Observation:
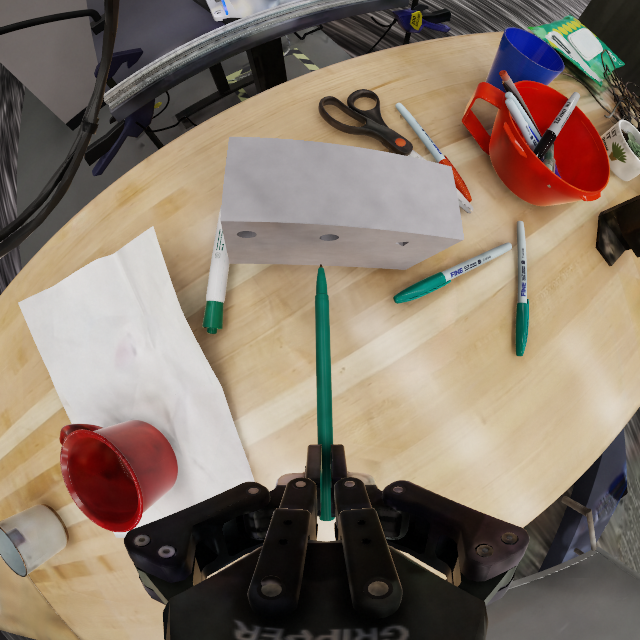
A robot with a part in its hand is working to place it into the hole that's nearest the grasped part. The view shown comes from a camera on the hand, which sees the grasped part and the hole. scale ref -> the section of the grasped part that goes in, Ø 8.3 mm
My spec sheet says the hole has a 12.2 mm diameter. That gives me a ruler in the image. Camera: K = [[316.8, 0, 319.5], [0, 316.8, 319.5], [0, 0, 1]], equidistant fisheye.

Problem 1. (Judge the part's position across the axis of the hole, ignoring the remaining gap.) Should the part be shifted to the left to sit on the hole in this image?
No
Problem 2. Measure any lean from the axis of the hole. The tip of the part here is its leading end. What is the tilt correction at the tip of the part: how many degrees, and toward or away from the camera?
13° toward the camera
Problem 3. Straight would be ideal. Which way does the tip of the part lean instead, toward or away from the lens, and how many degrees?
Away from the lens, 13°
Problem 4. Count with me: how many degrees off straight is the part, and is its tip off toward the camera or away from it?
13 degrees, away from the camera.
